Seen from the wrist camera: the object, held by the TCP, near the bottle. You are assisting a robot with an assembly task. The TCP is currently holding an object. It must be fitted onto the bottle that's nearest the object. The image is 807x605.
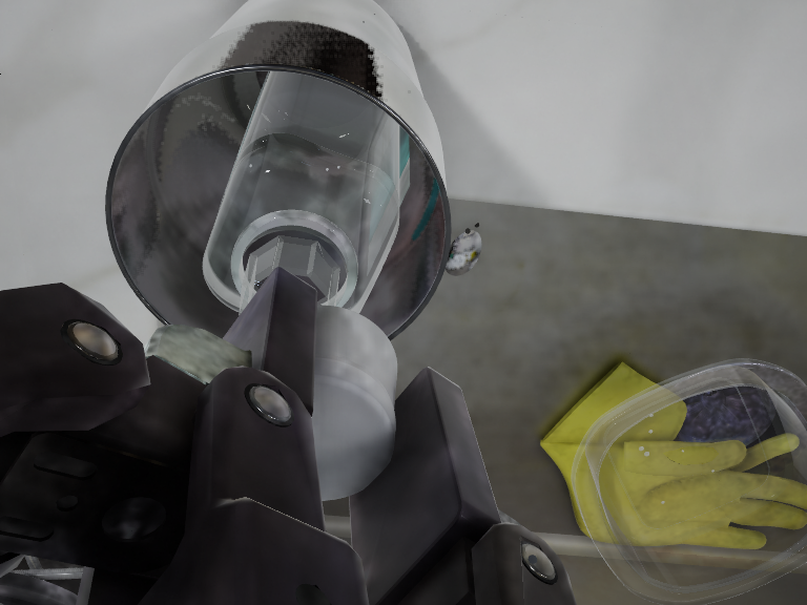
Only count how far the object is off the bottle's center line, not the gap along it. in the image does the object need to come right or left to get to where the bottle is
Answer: left
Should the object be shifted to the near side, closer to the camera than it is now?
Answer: No
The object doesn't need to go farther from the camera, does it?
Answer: Yes, it does.
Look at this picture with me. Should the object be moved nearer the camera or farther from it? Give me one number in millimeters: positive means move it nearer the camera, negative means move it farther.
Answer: -3.9 mm
